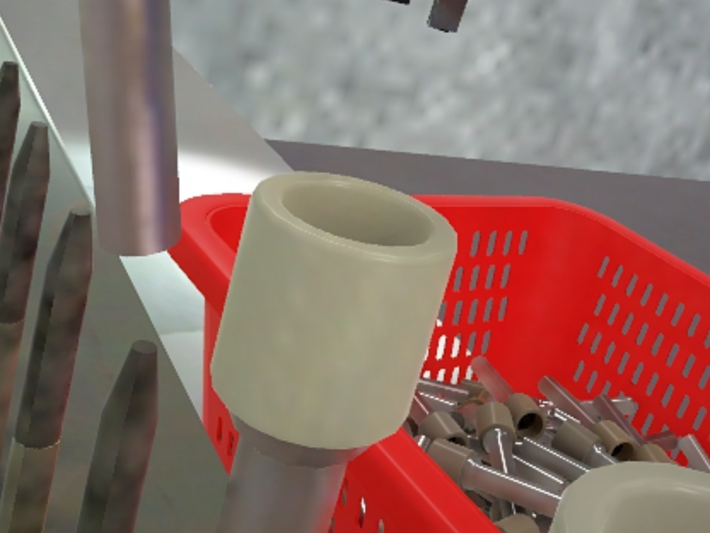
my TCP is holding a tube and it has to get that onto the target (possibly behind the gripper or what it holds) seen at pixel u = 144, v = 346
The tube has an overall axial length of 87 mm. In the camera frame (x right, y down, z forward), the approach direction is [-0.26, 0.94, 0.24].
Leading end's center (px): [140, 237]
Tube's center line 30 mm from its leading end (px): [127, 45]
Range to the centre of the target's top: 15.8 cm
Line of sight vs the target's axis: 60°
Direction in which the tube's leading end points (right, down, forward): [-0.04, 0.94, 0.34]

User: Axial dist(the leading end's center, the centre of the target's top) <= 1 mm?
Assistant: No
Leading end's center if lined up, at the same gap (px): [167, 242]
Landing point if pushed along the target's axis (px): [118, 342]
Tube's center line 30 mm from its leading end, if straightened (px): [180, 47]

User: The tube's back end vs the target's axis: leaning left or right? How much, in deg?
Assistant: Left, 14°

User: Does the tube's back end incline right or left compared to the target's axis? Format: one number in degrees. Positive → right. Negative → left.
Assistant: -14

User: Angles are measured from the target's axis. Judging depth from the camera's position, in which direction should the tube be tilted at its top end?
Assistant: Away from the camera's position

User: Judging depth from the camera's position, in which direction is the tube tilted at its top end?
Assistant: Toward the camera's position
